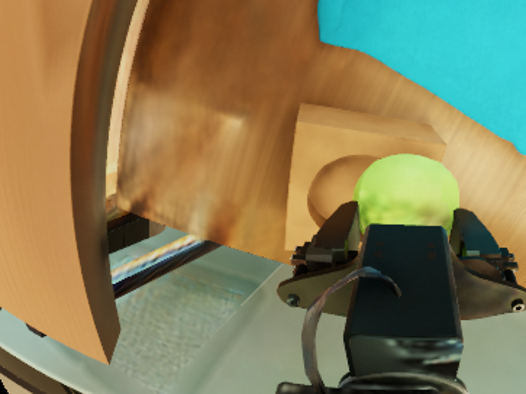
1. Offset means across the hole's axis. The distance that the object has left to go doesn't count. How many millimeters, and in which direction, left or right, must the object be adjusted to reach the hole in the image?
27.8 mm, left

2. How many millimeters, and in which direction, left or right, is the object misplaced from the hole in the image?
27.8 mm, right

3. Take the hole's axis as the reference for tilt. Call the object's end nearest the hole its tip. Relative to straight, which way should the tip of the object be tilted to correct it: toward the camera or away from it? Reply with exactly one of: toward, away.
toward

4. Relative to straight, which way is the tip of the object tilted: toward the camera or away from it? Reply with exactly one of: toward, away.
away

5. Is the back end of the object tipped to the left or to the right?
left

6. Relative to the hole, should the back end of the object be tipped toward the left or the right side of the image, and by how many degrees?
Toward the right side, 14 degrees
